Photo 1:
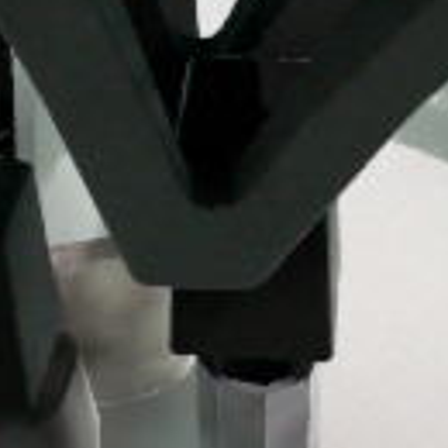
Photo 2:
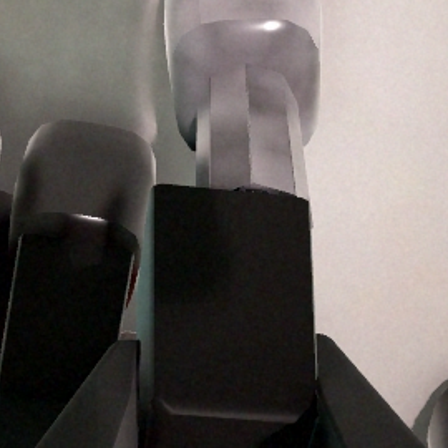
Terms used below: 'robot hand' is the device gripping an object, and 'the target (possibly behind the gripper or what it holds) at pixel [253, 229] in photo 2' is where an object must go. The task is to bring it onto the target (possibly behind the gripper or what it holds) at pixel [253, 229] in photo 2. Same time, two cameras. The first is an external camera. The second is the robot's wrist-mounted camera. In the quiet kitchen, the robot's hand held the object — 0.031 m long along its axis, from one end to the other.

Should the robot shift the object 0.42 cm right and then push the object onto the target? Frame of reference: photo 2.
Yes. It's already straight, so go ahead.
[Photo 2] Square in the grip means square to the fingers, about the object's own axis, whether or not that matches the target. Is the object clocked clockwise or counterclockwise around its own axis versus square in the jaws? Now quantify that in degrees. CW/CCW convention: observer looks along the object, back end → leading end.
9 degrees clockwise
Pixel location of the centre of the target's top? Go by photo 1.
(259, 349)
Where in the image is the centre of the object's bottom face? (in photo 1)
(256, 300)
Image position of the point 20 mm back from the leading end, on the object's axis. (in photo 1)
(256, 173)
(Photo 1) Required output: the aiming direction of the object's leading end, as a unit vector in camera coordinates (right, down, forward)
[-0.01, 0.77, 0.64]
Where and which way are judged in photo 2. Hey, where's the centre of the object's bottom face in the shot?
(220, 250)
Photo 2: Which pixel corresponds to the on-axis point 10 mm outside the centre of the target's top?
(256, 284)
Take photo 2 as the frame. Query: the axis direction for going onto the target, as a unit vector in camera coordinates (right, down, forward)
[0.00, -0.57, 0.82]
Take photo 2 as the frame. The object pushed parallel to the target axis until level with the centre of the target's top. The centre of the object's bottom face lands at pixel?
(220, 229)
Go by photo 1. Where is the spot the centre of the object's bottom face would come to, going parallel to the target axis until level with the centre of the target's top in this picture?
(256, 324)
